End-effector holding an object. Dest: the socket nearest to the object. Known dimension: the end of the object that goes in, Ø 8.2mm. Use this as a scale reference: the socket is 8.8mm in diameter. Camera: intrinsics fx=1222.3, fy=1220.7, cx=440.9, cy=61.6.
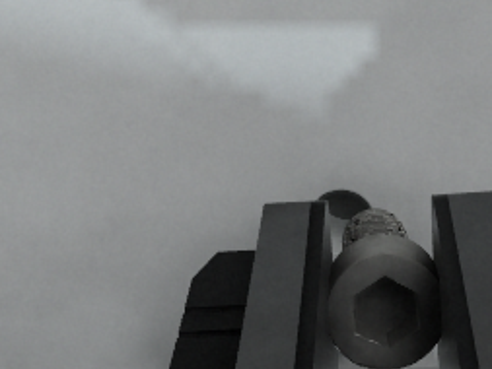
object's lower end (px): (374, 240)
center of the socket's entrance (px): (341, 222)
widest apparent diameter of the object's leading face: 66 px
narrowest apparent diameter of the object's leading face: 62 px
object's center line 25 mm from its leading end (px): (385, 303)
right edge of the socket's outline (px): (373, 227)
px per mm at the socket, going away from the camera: 7.0
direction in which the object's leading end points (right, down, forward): [-0.10, -0.13, 0.99]
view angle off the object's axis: 16°
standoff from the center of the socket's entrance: 12 mm
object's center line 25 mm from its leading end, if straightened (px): (364, 322)
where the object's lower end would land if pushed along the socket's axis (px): (378, 209)
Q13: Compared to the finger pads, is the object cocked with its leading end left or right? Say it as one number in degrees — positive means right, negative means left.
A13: -3
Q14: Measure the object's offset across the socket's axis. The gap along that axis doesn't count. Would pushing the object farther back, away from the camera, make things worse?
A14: No
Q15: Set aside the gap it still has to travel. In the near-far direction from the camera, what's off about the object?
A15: It's too near the camera.
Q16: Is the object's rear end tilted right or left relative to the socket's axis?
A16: right
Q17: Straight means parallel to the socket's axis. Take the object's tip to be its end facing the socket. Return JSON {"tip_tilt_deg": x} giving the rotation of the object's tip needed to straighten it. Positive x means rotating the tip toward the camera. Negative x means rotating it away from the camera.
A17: {"tip_tilt_deg": 6}
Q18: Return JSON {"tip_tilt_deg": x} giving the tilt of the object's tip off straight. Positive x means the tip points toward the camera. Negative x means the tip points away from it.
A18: {"tip_tilt_deg": -6}
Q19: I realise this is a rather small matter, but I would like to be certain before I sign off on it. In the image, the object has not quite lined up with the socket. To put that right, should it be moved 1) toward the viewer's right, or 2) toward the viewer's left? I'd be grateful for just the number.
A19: 2
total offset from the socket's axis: 5 mm
